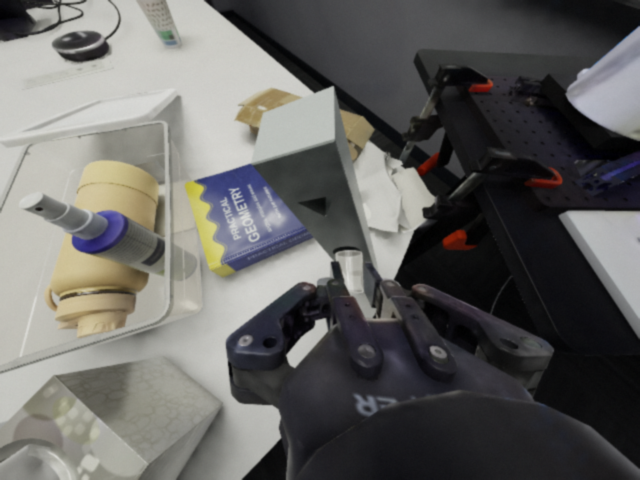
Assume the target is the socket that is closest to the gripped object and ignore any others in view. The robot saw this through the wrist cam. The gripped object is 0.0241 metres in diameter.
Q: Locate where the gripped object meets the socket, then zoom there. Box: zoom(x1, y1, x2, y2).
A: zoom(290, 210, 390, 310)
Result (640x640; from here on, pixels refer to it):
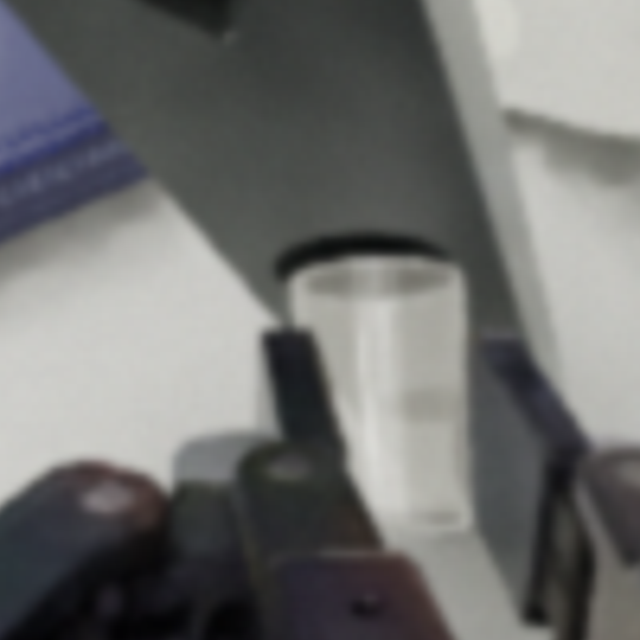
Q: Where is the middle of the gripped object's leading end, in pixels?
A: [376, 279]
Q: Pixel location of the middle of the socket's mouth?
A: [361, 267]
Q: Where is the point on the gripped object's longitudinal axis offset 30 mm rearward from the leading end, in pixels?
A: [386, 495]
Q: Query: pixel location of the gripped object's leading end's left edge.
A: [291, 282]
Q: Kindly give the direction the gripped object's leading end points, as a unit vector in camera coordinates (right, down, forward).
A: [0.01, -0.94, 0.33]
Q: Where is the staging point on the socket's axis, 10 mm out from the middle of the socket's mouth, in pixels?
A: [363, 334]
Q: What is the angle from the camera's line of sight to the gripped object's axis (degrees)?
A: 75°
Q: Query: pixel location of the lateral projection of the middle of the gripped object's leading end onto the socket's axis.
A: [361, 280]
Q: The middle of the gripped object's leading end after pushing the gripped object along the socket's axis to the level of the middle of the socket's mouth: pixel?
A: [375, 266]
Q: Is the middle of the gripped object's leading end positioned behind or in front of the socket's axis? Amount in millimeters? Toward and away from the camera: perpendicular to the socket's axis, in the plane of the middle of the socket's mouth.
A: Unclear from this view: somewhere between 4 mm in front and 7 mm behind. I'd look again from closer, or from another side.
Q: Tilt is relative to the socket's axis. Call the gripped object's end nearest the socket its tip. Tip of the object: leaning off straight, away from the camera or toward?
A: Toward
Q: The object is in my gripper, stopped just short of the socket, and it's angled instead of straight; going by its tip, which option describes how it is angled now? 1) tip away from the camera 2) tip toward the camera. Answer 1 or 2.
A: 2
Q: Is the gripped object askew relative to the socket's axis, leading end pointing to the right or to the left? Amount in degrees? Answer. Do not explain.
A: 0°
